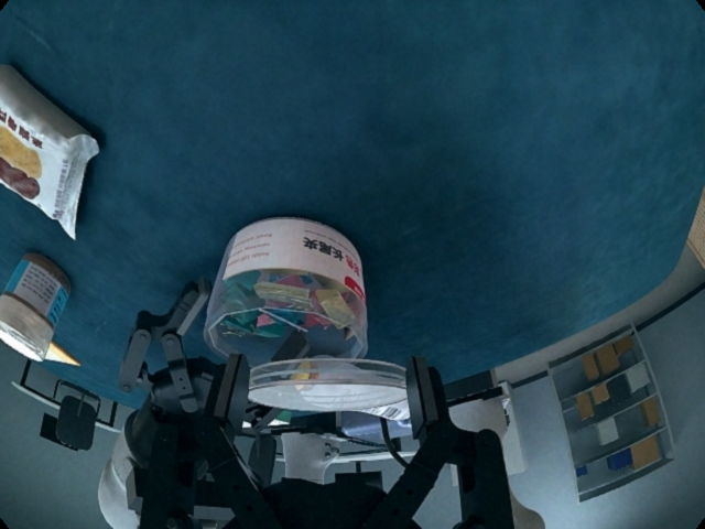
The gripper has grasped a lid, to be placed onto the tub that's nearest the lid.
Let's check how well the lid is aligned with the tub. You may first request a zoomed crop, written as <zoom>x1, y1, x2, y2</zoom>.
<zoom>100, 99, 530, 529</zoom>
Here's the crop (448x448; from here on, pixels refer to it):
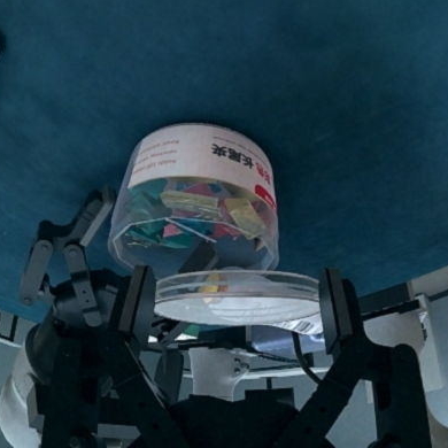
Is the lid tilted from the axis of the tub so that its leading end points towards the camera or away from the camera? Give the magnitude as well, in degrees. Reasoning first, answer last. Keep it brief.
If it were straight, the lid would be seen about 72° from end-on
It's seen about 77° from end-on
Its back end leans 77 - 72 = 5° away from the camera, so its leading end points towards the camera
=> 5 degrees towards
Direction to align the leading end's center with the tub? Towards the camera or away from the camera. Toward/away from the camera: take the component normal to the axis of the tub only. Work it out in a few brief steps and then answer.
Leading end at (237, 294), tub at (192, 259)
Gap along the axis ≈ 15.0 mm
Pushed straight on, it lands at (237, 271)
Its miss has a component of 9.9 px away from the camera
Scale that way ≈ 0.66 px/mm
Offset = 9.9 / 0.66 = 15.0 mm
=> towards
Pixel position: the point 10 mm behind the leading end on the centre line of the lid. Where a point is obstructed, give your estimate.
(238, 311)
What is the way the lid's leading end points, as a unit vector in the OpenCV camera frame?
[-0.04, -0.81, 0.58]
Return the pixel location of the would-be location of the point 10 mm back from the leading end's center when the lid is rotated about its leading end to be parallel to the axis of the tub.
(238, 310)
